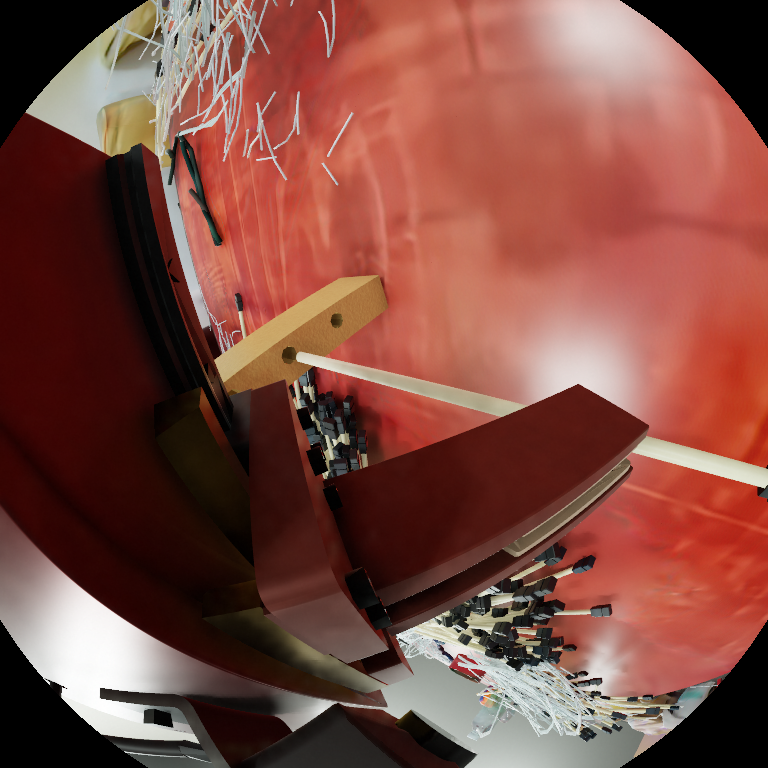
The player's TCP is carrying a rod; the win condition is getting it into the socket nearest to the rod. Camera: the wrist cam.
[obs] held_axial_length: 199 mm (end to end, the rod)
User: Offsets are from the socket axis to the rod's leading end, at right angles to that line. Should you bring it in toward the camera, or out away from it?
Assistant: Out away from it
